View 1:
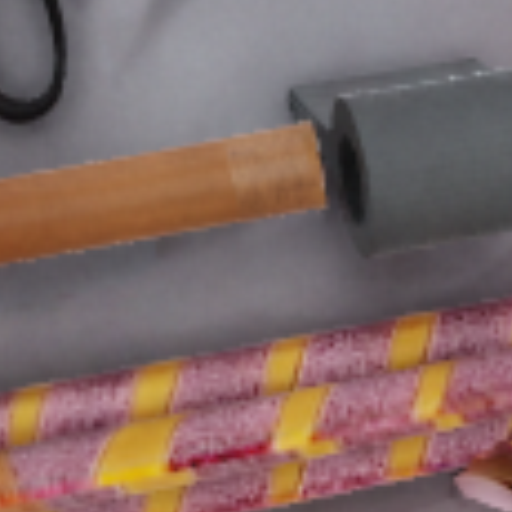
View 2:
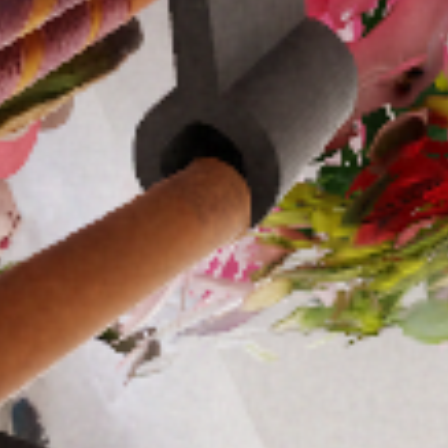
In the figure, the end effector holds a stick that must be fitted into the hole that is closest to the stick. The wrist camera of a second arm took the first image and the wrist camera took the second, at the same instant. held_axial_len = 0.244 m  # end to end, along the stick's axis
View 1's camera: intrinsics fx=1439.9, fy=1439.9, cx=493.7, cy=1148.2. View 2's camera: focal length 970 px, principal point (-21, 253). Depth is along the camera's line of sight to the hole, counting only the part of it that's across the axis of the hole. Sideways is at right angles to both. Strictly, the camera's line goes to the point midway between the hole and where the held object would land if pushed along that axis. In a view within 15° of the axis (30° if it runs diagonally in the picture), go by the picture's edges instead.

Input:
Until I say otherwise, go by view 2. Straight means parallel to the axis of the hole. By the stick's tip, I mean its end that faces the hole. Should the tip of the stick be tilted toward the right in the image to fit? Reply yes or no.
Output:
no
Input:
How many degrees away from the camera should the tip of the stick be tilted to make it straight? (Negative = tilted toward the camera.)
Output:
-4°
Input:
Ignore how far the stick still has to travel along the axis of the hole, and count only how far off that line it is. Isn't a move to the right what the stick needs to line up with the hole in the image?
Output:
No
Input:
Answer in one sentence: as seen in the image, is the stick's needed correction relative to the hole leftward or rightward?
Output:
Its needed correction is leftward.
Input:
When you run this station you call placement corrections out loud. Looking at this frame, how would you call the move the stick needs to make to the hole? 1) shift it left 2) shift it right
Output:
1
